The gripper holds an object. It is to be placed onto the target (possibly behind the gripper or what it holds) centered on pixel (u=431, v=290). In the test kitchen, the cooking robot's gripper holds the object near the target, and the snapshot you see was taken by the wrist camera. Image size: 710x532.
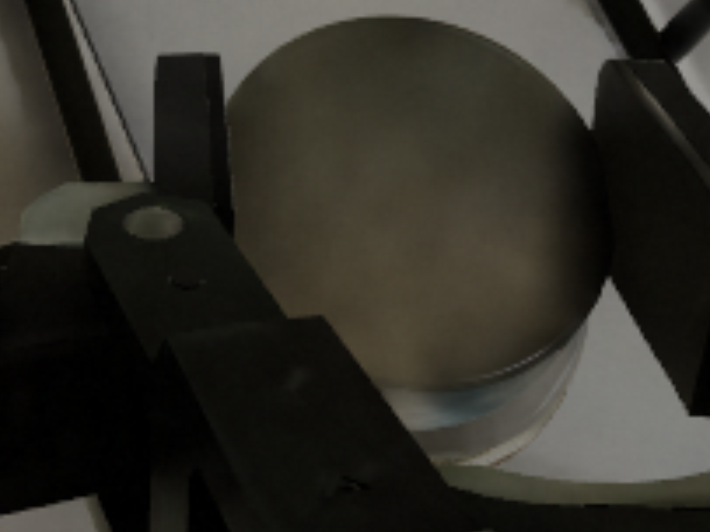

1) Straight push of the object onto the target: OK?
Not yet. Swing the object's top 4 degrees left and 12 degrees down in the image, pivoting on its leading end. Move the object 6.1 mm right and 4.0 mm down in the image. Then push it straight on.
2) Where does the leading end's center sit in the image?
[390, 238]
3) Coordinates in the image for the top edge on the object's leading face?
[374, 71]
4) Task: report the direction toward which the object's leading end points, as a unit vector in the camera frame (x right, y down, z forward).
[-0.05, 0.54, 0.84]
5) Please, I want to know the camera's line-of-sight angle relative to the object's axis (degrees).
26 degrees
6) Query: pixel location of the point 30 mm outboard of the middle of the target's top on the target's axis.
[471, 239]
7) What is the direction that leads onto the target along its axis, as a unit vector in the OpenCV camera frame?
[0.02, 0.36, 0.93]
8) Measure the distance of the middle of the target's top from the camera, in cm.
19.0 cm
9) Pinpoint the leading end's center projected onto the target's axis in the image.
[445, 272]
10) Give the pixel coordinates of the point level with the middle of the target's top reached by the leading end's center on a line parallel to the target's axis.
[379, 258]
